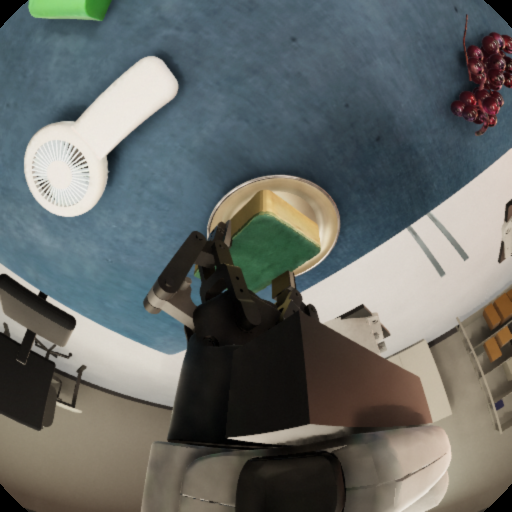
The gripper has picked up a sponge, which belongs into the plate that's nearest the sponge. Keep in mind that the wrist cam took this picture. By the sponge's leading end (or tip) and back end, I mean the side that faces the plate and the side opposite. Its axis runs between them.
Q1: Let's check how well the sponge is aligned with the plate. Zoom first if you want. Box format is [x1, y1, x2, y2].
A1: [110, 110, 400, 400]
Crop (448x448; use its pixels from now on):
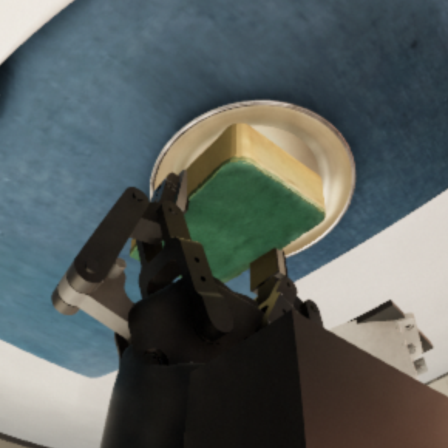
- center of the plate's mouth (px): [255, 197]
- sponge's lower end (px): [223, 201]
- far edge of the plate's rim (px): [262, 261]
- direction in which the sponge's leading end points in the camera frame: [0.02, -0.79, 0.62]
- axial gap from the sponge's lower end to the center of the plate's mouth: 12.7 mm
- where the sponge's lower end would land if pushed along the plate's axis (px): [222, 188]
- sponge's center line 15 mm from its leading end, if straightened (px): [224, 217]
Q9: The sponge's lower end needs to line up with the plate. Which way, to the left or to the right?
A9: right
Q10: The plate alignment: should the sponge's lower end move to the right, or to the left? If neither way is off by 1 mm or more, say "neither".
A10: right
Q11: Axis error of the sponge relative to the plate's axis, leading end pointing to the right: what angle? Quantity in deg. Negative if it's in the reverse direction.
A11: 6
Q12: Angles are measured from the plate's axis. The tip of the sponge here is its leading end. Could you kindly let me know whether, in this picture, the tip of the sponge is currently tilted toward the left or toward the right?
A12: The tip is tilted toward the right.
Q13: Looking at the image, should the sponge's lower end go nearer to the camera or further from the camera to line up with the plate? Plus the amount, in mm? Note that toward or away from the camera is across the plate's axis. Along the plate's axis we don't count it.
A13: 11.6 mm further
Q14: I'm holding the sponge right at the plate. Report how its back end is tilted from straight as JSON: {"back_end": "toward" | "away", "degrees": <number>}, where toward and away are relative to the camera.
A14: {"back_end": "away", "degrees": 7}
